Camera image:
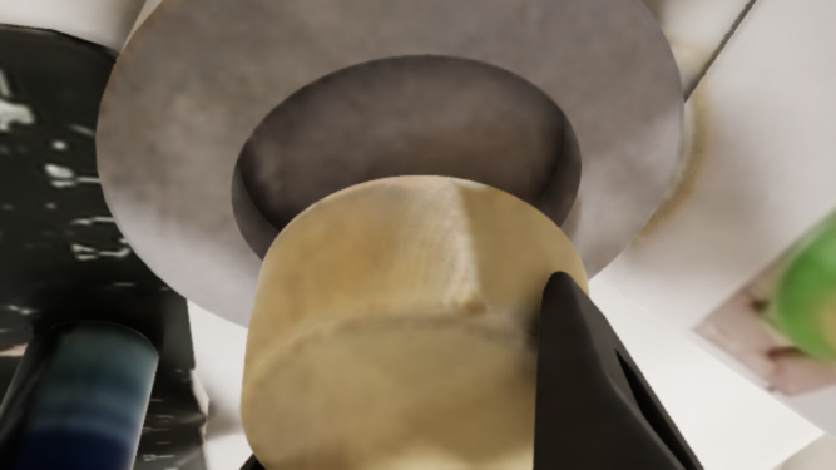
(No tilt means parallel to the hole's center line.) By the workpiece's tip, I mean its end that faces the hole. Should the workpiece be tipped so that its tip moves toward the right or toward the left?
Its tip should move toward the left.
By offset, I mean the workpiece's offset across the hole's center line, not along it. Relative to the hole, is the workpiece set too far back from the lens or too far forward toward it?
Too far back from the lens, 16.4 mm.
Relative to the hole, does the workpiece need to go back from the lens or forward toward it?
Forward toward the lens, 16.4 mm.
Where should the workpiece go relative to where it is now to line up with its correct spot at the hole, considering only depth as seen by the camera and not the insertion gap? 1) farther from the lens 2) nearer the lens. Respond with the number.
2
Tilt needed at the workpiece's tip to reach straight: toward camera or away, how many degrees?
Toward, 12°
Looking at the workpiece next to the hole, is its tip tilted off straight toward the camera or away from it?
Its tip is tilted off away from the camera.
